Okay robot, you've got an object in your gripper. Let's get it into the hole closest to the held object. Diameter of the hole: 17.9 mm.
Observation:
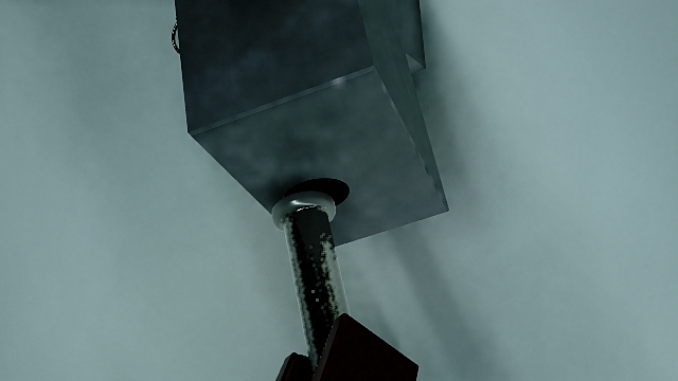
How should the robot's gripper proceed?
Swing the object's back end 3 degrees away from the camera, pivoting on its leading end. Move the object 0.40 cm right and 0.10 cm away from the camera. Then slide it straight in.
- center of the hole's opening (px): [316, 196]
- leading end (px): [302, 206]
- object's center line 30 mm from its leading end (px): [324, 310]
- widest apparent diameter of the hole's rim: 68 px
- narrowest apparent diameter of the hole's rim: 33 px
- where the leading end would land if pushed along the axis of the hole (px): [300, 196]
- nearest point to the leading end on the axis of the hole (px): [318, 205]
